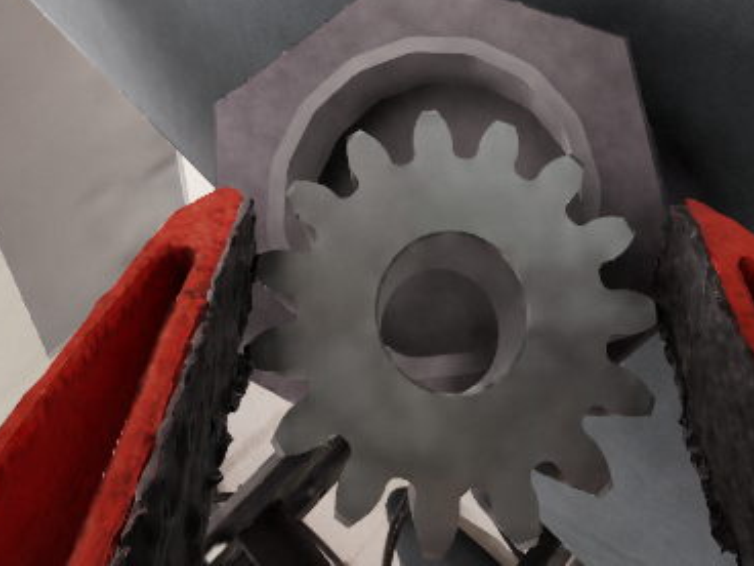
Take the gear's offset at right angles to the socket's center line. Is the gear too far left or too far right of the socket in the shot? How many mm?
Right, 2.5 mm

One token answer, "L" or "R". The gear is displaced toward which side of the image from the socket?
R

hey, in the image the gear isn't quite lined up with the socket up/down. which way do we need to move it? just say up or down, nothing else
up

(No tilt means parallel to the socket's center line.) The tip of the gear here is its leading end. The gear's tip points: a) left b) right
a

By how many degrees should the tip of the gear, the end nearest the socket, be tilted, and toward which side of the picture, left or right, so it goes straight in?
12° to the right

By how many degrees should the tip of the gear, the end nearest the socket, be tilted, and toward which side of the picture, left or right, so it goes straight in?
12° to the right
